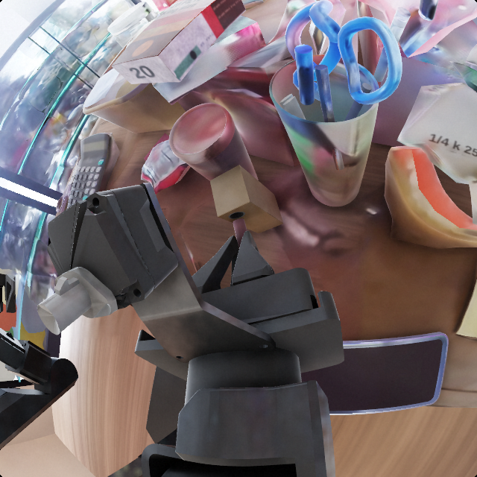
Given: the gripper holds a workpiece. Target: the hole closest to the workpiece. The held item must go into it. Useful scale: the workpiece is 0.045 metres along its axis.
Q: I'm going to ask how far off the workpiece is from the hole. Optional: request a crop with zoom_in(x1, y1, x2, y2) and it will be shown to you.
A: zoom_in(190, 170, 290, 270)
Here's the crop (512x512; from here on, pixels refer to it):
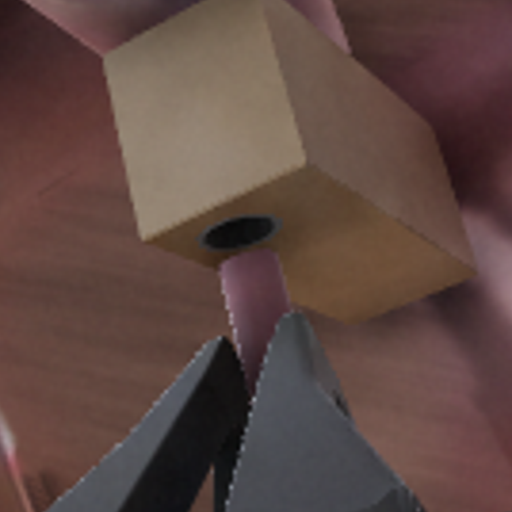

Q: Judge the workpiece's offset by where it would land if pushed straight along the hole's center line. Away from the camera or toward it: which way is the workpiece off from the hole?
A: away

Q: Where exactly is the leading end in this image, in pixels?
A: (248, 263)

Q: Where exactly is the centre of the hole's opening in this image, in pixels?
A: (239, 233)

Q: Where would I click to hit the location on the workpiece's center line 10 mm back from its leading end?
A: (262, 320)

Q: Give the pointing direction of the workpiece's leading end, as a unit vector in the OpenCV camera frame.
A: [-0.23, -0.93, 0.30]

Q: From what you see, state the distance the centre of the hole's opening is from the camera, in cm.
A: 18.8 cm

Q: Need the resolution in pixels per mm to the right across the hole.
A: 6.3

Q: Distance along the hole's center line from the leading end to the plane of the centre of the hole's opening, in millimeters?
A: 3.5 mm

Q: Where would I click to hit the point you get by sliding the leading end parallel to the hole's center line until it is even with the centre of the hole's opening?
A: (243, 243)

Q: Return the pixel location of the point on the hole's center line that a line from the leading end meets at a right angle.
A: (244, 252)
